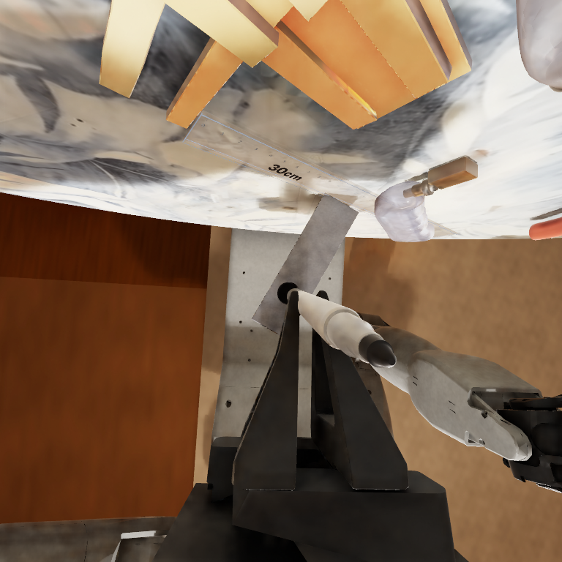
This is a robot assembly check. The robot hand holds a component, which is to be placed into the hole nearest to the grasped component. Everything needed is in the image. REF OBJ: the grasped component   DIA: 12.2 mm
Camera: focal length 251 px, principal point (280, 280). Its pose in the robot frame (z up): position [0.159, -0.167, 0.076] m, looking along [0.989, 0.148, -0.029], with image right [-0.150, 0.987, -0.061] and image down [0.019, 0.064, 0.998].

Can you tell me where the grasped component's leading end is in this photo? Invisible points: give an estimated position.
(294, 296)

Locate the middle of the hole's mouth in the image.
(288, 293)

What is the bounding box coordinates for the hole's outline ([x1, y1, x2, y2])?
[277, 282, 299, 304]

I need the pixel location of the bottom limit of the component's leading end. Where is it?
(294, 304)

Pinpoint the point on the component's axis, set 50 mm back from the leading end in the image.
(305, 303)

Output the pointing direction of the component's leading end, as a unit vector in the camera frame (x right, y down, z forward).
[-0.06, -0.02, 1.00]

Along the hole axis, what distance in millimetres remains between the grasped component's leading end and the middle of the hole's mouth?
Can't tell exactly from nearly end-on: roughly 2 to 23 mm. A look from the side would settle it.

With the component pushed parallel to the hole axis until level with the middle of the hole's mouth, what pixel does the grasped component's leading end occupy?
(293, 295)

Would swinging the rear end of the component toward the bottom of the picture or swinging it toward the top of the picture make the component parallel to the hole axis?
up

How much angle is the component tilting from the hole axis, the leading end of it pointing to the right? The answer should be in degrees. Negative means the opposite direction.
-1

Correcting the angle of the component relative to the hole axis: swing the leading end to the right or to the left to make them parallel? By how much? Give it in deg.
right, 1°

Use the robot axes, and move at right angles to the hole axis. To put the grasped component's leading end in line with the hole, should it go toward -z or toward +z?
-z

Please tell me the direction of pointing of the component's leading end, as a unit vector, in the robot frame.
[1.00, 0.09, -0.04]

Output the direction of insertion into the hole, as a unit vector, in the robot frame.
[0.99, 0.11, 0.00]

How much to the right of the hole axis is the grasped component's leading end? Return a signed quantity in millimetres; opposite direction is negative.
3.9

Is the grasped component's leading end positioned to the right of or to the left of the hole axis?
right

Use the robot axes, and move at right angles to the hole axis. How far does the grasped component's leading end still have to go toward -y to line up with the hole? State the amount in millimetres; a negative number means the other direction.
4.0

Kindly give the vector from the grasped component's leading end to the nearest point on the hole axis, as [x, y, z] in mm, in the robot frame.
[0.4, -4.0, -1.8]

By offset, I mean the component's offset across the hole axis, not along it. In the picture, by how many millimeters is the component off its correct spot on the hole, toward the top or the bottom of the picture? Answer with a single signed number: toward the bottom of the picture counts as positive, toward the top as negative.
+2.1 mm

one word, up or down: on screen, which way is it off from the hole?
down
